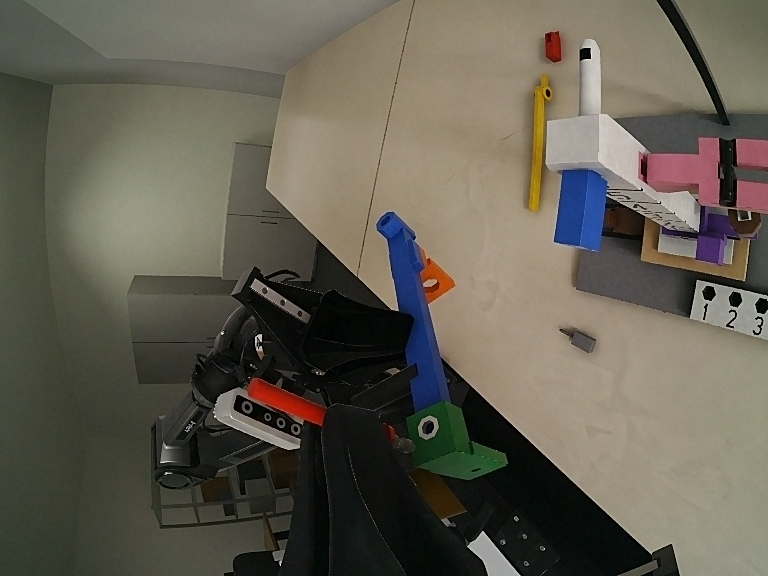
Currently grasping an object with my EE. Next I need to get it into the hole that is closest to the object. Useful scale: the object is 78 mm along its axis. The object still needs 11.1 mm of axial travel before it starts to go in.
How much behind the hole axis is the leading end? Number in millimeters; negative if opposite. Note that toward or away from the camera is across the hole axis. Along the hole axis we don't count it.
-5
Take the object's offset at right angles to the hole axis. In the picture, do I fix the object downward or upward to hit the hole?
Fix it upward in the picture.
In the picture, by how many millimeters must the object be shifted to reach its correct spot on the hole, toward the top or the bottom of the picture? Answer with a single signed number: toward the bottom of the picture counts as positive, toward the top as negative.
-11 mm
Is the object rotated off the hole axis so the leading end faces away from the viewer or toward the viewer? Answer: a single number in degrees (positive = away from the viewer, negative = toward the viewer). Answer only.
-1
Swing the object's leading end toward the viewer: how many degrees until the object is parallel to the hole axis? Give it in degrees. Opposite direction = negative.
-1
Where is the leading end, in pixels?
[412, 447]
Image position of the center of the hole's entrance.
[428, 427]
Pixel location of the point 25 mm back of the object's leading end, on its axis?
[373, 434]
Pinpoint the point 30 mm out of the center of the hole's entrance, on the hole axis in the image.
[386, 410]
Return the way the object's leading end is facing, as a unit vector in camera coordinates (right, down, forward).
[0.65, 0.50, 0.57]
